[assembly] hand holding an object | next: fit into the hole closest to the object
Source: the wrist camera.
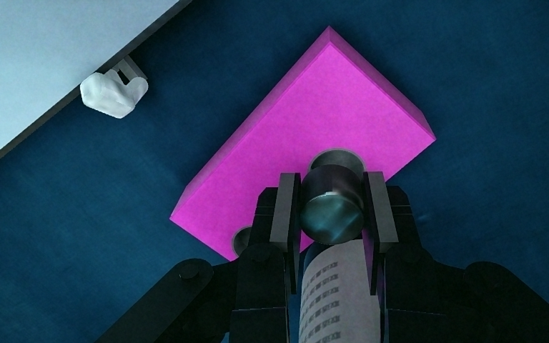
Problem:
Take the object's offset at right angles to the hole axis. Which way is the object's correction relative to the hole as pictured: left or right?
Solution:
Right

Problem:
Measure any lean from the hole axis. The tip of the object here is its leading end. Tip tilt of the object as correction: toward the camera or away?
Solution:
As correction, the tip should be tilted 4° away from the camera.

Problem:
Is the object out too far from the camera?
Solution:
No

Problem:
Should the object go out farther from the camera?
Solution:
Yes
